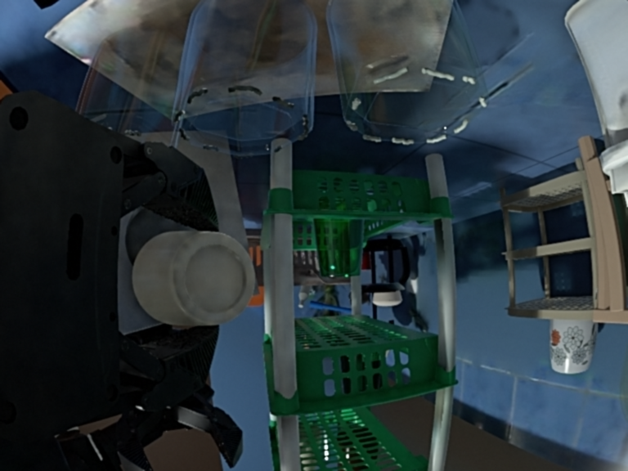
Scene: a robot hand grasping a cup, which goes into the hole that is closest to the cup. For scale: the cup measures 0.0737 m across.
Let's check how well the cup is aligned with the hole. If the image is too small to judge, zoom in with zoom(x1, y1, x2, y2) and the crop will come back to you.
zoom(10, 120, 330, 440)
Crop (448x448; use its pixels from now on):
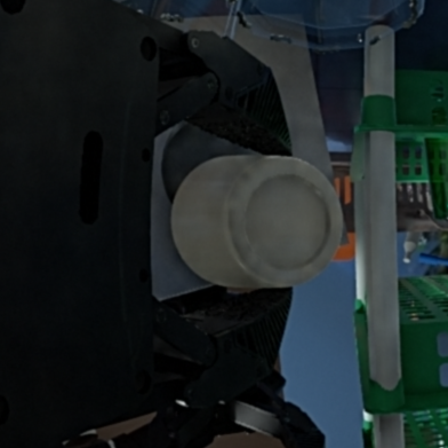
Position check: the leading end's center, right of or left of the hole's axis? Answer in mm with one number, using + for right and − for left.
5.8
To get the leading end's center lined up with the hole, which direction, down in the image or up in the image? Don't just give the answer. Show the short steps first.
Leading end at (234, 221), hole at (224, 167)
Gap along the axis ≈ 8.9 mm
Pushed straight in, it lands at (231, 221)
Its miss has a component of 53.4 px down in the image
Scale that way ≈ 1.71 px/mm
Offset = 53.4 / 1.71 = 31.2 mm
So: Up
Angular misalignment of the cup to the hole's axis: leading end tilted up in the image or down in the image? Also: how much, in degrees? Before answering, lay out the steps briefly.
Leading end at (234, 221)
50 mm back along its center line: (262, 221)
If it were straight, that would be at (255, 221)
The difference has a component of 0.1 px up in the image
At about 2.21 px/mm, that's 0.1 / 2.21 = 0.0 mm
Its tail end leans asin(0.0 / 50) = 0° that way
So: 0 degrees
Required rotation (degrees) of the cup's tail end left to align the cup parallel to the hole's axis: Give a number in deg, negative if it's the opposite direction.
4
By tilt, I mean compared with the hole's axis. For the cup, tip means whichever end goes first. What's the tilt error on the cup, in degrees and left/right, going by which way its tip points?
4° left
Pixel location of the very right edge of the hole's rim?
(285, 173)
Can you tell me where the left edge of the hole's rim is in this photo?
(161, 160)
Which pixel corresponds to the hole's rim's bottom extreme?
(221, 233)
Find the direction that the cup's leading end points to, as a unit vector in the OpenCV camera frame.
[-0.67, 0.13, 0.73]
